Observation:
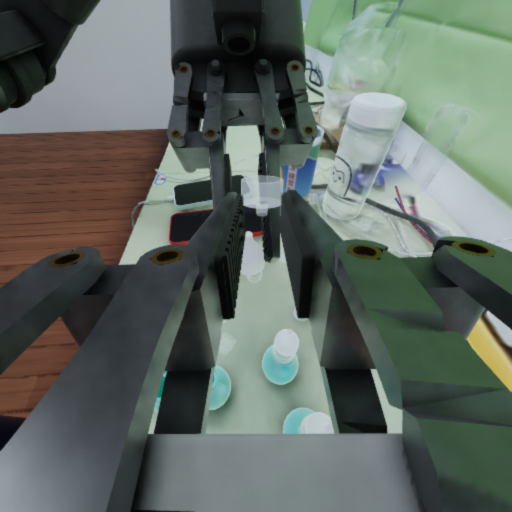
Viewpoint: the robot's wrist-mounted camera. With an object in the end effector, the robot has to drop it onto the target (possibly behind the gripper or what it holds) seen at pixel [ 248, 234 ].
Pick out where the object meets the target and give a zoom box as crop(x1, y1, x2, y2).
crop(210, 150, 310, 250)
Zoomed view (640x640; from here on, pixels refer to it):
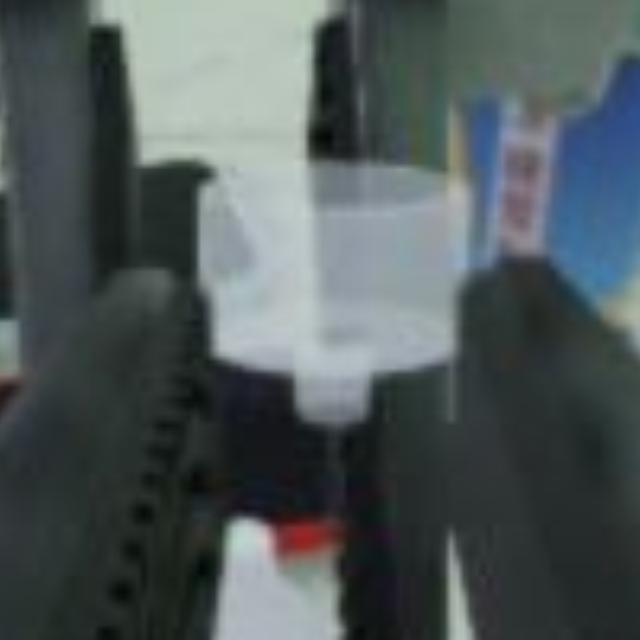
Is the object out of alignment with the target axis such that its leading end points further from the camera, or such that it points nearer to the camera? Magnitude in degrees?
21.1 degrees nearer
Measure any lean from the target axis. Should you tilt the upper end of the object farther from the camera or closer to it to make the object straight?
closer
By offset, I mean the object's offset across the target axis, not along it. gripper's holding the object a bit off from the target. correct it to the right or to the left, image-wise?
to the left
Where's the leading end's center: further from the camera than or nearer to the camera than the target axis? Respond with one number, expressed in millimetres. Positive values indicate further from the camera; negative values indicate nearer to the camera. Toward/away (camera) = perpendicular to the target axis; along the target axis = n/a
-1.8
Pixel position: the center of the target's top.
(245, 538)
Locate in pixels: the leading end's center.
(332, 413)
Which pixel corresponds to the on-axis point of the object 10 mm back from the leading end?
(333, 283)
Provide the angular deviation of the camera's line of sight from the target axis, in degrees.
45.2
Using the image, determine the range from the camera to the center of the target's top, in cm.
12.4 cm
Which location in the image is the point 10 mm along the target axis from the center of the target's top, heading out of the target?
(242, 450)
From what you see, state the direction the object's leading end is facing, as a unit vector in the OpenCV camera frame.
[0.00, 0.87, 0.49]
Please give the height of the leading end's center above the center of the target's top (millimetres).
15.2
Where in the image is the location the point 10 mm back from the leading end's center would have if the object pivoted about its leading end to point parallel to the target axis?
(335, 305)
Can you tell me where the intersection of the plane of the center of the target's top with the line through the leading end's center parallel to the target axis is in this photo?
(329, 552)
